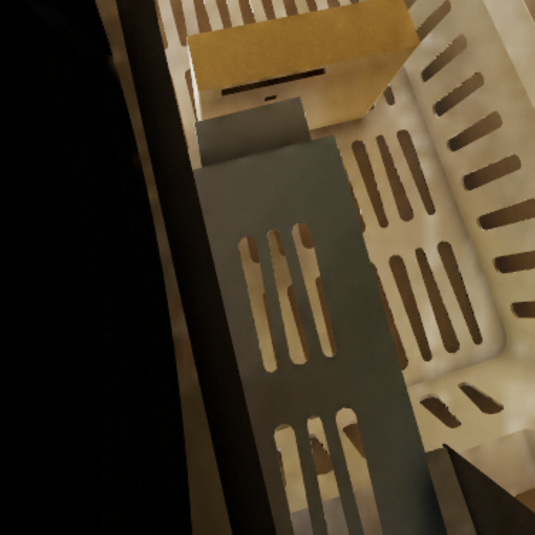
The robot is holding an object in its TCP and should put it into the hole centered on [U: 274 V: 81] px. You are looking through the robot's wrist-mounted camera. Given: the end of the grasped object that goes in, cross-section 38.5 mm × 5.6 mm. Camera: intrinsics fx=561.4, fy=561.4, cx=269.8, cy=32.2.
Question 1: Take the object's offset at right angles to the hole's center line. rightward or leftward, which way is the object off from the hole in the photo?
leftward

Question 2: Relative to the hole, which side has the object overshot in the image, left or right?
Left

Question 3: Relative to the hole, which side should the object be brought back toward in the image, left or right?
Right

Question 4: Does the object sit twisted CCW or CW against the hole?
It sits twisted 9° CCW.

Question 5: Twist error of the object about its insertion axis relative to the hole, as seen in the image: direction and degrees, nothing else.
counterclockwise 9°

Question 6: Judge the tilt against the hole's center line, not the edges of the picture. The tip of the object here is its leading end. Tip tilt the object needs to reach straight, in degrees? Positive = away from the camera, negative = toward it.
-3°

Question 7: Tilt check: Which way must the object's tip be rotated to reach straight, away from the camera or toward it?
The tip must be rotated 3° toward the camera.

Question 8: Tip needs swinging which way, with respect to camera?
Toward the camera.
